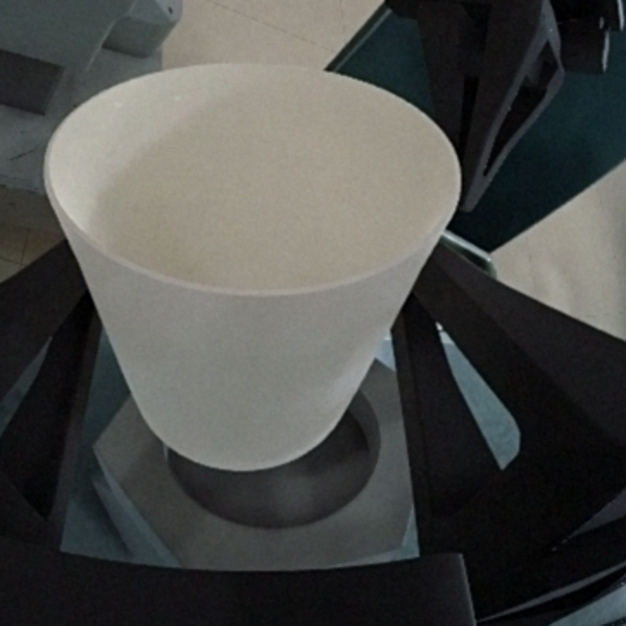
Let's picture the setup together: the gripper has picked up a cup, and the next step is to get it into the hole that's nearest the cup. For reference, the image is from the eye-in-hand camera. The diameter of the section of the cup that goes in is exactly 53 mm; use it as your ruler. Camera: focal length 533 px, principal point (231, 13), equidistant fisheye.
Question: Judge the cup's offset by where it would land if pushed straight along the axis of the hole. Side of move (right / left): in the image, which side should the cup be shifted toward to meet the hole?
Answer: Right
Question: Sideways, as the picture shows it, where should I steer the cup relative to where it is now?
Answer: Further right
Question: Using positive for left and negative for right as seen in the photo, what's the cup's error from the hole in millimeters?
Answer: +9.3 mm
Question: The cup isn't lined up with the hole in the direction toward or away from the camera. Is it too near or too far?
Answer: Too far
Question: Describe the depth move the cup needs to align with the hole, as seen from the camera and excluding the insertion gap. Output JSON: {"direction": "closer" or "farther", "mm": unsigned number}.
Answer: {"direction": "closer", "mm": 1.0}
